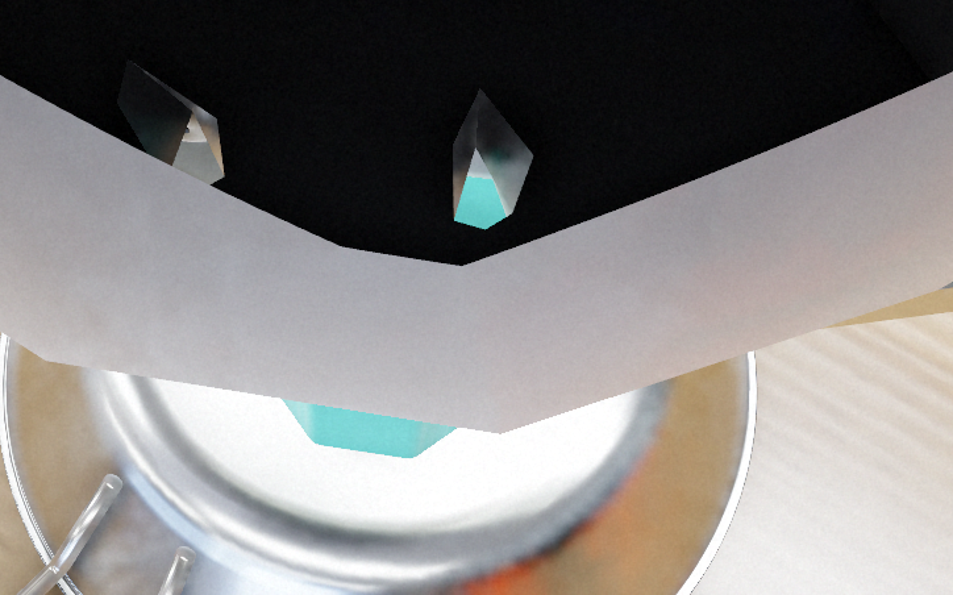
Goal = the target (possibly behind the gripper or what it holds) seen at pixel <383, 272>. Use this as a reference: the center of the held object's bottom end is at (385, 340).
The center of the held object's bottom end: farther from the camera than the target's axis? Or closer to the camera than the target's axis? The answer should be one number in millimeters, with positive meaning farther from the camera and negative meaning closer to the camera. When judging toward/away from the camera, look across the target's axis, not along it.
-13.6
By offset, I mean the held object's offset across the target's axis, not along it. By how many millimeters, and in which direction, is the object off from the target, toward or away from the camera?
13.6 mm toward the camera
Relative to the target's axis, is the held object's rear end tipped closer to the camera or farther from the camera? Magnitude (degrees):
0 degrees
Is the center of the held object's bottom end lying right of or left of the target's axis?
Right
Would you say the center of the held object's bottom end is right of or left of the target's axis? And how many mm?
Right, 0.8 mm
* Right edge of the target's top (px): (657, 284)
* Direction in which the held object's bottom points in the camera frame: [-0.04, 0.53, 0.85]
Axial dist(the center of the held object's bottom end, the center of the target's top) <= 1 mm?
No
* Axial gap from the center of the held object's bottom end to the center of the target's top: 3.0 mm
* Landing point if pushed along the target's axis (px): (385, 348)
